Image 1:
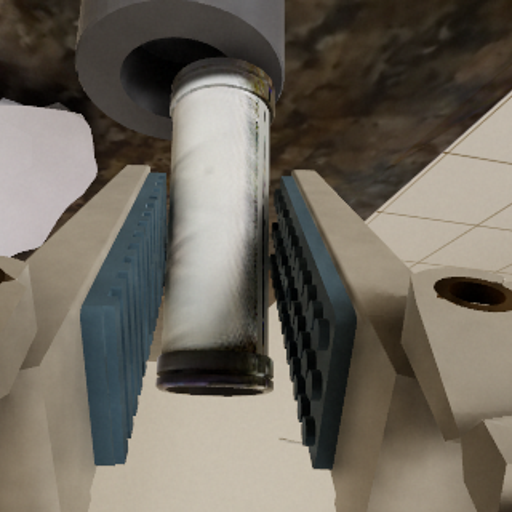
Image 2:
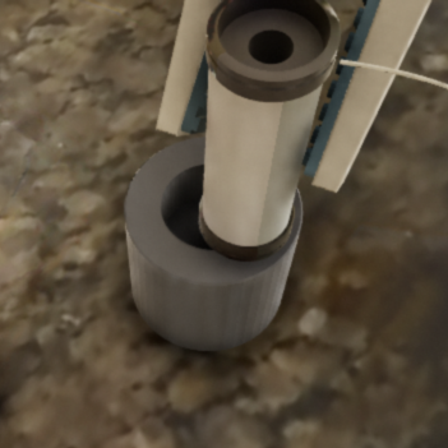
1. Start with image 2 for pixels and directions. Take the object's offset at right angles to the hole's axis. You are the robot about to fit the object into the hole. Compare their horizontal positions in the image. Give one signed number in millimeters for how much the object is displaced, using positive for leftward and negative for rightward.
-7.5 mm

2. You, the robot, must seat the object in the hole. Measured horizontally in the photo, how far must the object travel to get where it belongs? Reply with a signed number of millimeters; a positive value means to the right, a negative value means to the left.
-7.5 mm

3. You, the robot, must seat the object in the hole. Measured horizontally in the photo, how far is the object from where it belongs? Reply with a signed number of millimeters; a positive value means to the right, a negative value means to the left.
+7.5 mm

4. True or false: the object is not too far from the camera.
True

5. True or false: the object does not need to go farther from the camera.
False

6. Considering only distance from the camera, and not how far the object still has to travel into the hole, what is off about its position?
It is too close to the camera

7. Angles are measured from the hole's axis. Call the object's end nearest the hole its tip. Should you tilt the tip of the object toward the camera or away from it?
toward

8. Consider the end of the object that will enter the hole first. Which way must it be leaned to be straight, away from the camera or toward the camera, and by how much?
Toward the camera, 2°
